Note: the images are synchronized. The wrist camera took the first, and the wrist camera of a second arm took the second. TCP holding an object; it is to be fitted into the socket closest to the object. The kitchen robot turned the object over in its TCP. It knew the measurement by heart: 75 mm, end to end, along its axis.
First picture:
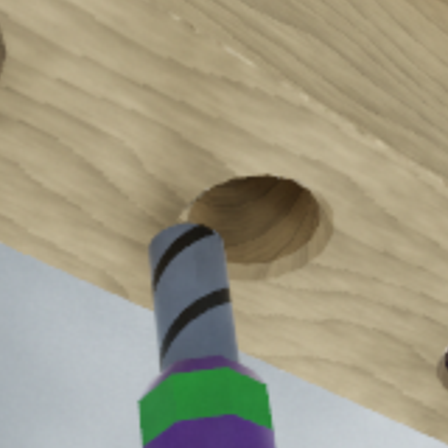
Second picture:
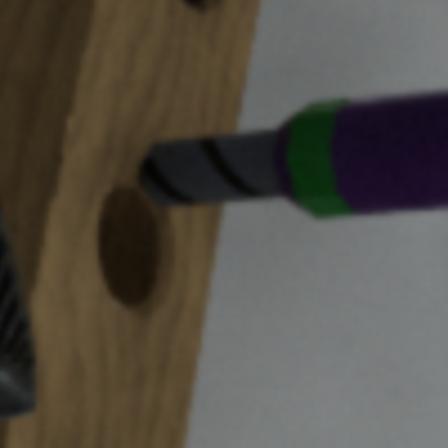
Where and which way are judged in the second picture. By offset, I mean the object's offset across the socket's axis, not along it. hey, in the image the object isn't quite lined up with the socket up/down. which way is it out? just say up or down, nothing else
up
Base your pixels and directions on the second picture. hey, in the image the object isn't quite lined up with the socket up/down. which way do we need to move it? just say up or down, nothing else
down
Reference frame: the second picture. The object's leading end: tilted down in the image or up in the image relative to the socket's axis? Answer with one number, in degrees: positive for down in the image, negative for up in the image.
-1
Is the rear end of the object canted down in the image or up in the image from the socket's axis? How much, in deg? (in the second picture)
down, 1°
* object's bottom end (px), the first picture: [183, 229]
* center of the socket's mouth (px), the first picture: [255, 230]
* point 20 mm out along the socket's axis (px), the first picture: [273, 361]
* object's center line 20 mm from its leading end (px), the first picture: [199, 363]
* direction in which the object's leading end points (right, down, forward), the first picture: [-0.15, -0.81, 0.57]
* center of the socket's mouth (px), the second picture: [137, 245]
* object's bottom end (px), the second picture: [142, 176]
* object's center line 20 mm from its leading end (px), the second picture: [272, 164]
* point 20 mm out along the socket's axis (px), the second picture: [265, 233]
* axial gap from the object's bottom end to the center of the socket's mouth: 1.5 mm
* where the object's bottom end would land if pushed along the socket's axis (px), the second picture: [133, 177]
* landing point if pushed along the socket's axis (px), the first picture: [182, 220]
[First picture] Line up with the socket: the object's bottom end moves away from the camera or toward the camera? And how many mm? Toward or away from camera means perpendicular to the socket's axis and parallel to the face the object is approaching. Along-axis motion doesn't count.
away, 3.3 mm
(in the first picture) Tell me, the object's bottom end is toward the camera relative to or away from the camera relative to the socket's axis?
toward
